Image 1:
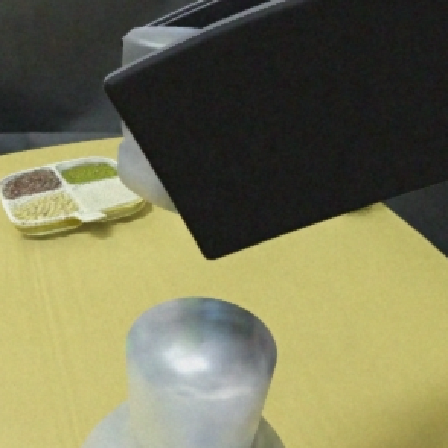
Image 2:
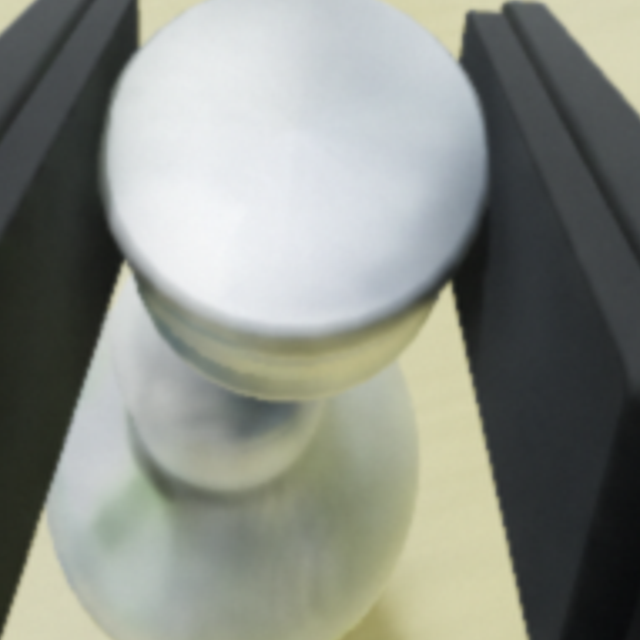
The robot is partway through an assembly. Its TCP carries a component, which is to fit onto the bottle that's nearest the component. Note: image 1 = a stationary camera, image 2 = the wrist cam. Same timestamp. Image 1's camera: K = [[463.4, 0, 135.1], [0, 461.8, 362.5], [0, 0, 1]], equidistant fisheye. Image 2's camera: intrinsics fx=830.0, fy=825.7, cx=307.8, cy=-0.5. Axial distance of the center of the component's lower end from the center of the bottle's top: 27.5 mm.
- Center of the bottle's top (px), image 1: [202, 343]
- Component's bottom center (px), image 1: [211, 182]
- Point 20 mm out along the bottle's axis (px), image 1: [212, 247]
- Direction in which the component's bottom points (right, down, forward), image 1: [-0.06, 0.69, 0.72]
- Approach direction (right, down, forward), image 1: [0.02, 0.69, 0.72]
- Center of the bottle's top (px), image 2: [224, 327]
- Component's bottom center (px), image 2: [289, 236]
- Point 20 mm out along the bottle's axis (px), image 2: [218, 261]
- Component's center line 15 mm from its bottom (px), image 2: [294, 171]
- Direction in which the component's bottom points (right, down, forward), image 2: [-0.04, 0.58, 0.82]
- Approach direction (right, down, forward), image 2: [-0.05, 0.64, 0.77]
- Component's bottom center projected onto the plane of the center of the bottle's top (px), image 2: [282, 332]
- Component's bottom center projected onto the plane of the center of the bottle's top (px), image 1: [200, 318]
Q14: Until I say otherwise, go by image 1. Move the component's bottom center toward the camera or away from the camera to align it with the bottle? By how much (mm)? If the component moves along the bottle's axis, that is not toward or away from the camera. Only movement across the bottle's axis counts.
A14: Toward, 6.9 mm
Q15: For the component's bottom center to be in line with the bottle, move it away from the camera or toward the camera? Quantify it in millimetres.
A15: Toward, 6.9 mm
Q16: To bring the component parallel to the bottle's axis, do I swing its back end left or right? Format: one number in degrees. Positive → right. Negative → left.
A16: -4.6
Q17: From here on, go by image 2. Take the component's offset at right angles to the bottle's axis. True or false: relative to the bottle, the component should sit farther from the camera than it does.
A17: True
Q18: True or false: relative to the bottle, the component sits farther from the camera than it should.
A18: False
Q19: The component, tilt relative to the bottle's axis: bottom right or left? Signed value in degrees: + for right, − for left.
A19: 0.5
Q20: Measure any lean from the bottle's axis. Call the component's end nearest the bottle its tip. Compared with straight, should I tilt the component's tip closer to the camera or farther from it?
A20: Closer to the camera.
